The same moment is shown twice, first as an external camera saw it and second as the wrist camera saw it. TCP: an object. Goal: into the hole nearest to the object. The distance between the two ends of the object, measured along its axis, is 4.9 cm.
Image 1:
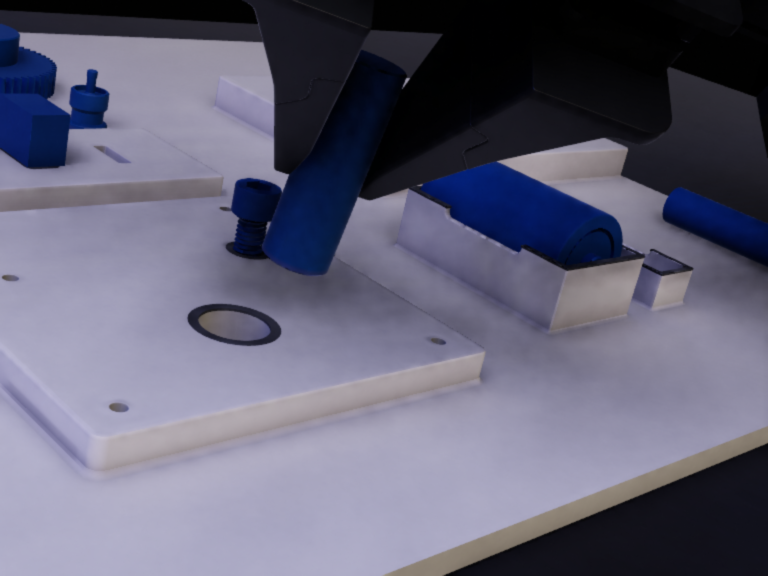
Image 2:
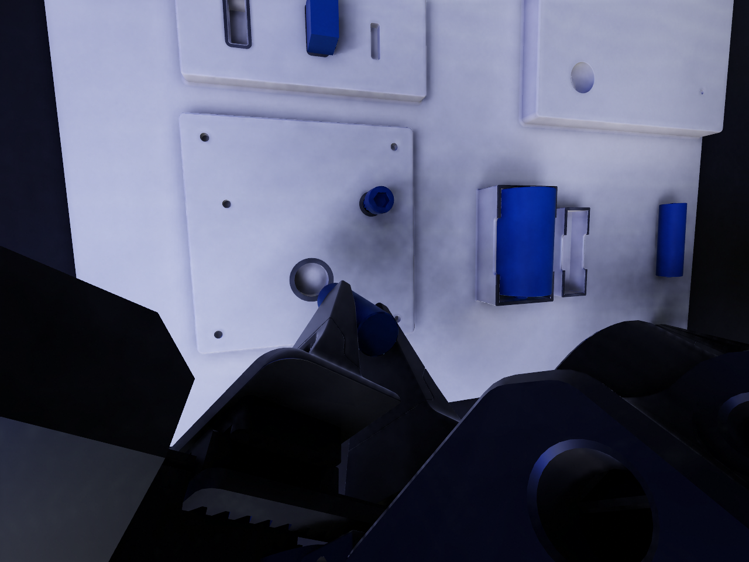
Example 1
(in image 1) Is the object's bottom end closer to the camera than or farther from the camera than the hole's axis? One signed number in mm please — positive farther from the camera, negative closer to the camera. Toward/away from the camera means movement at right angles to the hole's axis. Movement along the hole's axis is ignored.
-1
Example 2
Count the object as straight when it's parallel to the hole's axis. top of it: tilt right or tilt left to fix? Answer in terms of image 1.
left
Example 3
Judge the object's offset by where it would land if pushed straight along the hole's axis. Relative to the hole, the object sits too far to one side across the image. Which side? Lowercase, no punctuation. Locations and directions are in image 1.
right
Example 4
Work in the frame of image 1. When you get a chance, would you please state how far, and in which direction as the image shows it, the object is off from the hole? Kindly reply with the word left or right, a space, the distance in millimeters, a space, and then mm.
right 11 mm
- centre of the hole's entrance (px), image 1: (234, 324)
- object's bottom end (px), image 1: (294, 260)
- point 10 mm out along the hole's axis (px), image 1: (241, 285)
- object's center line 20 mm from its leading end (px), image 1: (325, 181)
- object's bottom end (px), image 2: (333, 299)
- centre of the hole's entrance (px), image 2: (311, 279)
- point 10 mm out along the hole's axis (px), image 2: (314, 282)
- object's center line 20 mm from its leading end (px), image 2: (348, 311)
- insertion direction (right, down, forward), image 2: [-0.28, -0.10, 0.95]
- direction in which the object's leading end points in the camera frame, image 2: [-0.41, -0.20, 0.89]
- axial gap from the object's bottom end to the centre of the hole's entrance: 19 mm
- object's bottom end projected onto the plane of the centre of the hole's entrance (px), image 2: (327, 293)
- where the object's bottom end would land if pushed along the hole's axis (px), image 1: (280, 333)
